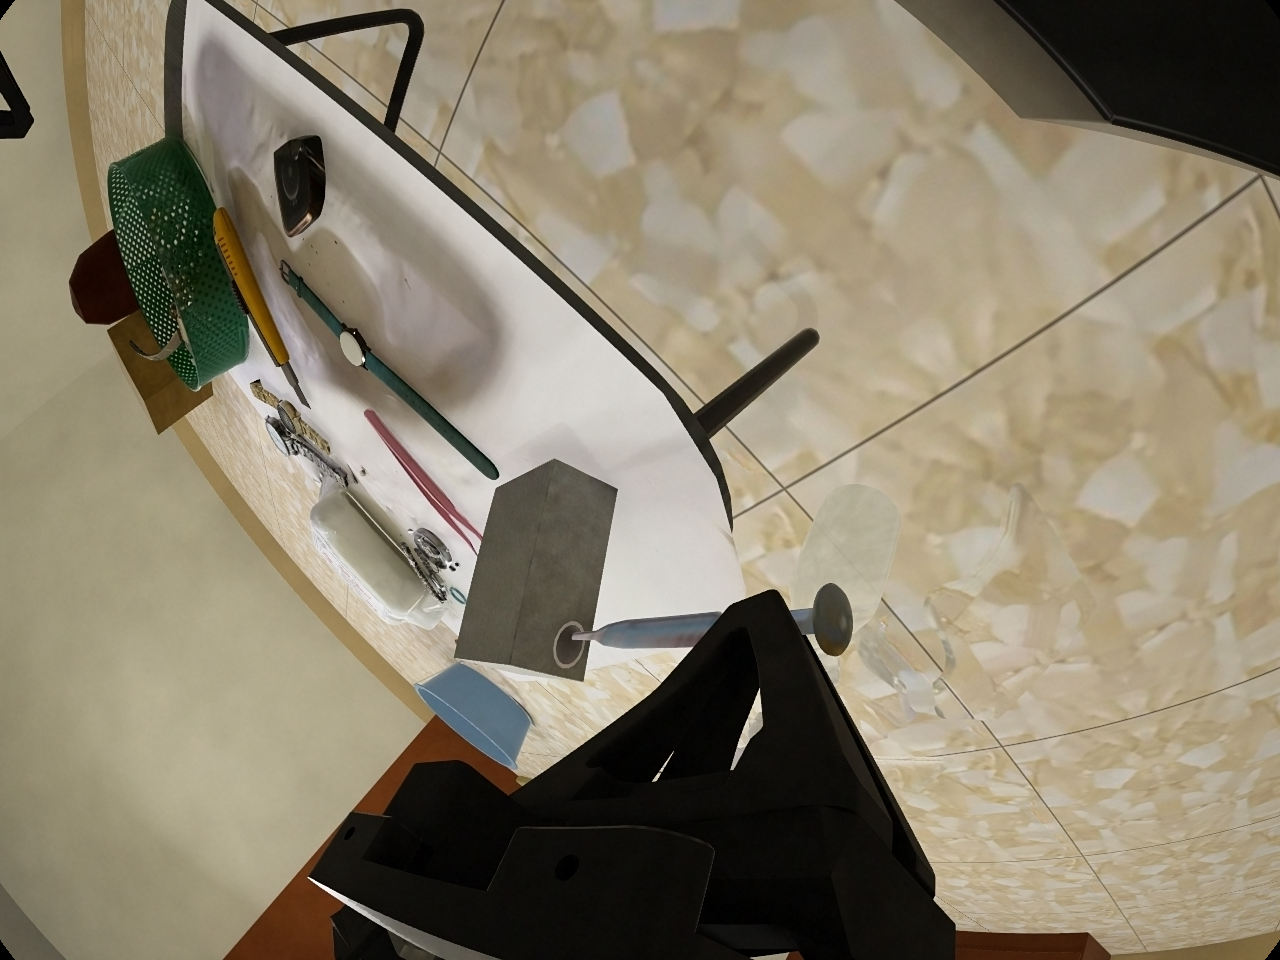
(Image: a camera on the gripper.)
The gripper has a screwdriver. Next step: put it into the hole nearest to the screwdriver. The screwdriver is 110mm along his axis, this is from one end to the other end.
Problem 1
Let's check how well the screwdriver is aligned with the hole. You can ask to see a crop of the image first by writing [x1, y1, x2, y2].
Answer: [540, 580, 640, 680]
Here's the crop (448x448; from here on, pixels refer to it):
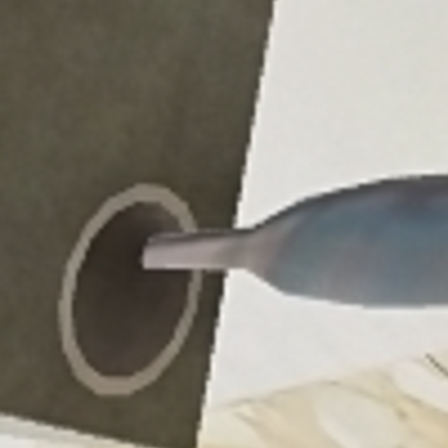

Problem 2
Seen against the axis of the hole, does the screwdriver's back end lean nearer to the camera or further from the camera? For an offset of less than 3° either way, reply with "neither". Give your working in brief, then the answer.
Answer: If it were straight, the screwdriver would be seen about 33° from end-on
It's seen about 32° from end-on
Its back end leans 33 - 32 = 1° nearer to the camera, so its leading end points further from the camera
=> neither

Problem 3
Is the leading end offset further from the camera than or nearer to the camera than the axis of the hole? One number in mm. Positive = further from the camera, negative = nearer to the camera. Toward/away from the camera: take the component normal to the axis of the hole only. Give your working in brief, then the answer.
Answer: Leading end at [148, 251], hole at [132, 290]
Gap along the axis ≈ 0.2 mm
Pushed straight in, it lands at [147, 251]
Its miss has a component of 15.4 px further from the camera
Scale that way ≈ 10.14 px/mm
Offset = 15.4 / 10.14 = 1.5 mm
=> +1.5

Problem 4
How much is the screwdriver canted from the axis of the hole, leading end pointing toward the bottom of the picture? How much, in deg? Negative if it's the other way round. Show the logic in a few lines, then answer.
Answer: Leading end at [148, 251]
30 mm back along its center line: [368, 247]
If it were straight, that would be at [375, 248]
The difference has a component of 1.3 px toward the top of the picture
At about 13.55 px/mm, that's 1.3 / 13.55 = 0.1 mm
Its back end leans asin(0.1 / 30) = 0° that way
=> 0
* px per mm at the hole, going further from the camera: 10.2
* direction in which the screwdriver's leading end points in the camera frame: [-0.63, 0.24, 0.74]
